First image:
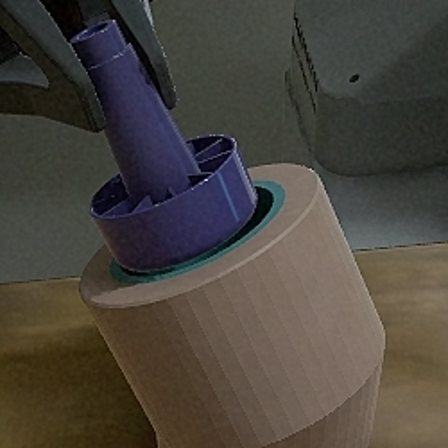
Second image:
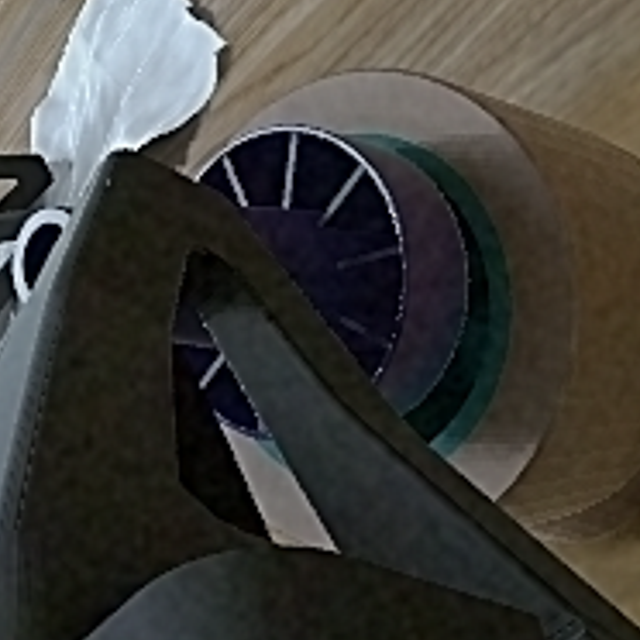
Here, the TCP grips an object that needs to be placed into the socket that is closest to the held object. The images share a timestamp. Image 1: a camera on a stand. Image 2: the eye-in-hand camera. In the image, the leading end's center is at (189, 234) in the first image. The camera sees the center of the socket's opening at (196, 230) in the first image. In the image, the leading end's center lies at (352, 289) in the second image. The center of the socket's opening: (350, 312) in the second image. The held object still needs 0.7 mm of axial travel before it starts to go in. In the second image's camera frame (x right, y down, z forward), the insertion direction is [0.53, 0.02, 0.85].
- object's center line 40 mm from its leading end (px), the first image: (112, 74)

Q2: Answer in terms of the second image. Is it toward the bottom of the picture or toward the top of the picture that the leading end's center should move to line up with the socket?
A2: down

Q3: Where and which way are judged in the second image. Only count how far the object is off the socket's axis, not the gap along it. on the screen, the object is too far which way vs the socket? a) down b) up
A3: b
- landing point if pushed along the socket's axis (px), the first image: (190, 236)

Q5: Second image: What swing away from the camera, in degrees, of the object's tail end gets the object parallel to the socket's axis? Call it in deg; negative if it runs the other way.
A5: -1
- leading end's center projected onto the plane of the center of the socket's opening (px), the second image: (355, 289)
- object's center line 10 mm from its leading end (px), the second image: (303, 284)
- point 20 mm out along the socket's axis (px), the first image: (158, 153)

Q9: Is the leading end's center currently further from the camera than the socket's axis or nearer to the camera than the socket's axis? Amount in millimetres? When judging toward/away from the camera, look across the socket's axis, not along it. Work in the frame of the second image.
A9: nearer, 0.4 mm

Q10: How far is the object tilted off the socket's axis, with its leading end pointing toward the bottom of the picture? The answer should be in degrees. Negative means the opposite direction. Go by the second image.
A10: 1
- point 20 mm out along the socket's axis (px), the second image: (250, 306)

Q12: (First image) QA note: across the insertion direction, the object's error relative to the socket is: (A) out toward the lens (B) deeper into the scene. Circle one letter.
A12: A

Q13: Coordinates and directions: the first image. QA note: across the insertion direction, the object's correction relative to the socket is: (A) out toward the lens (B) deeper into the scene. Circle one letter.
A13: B
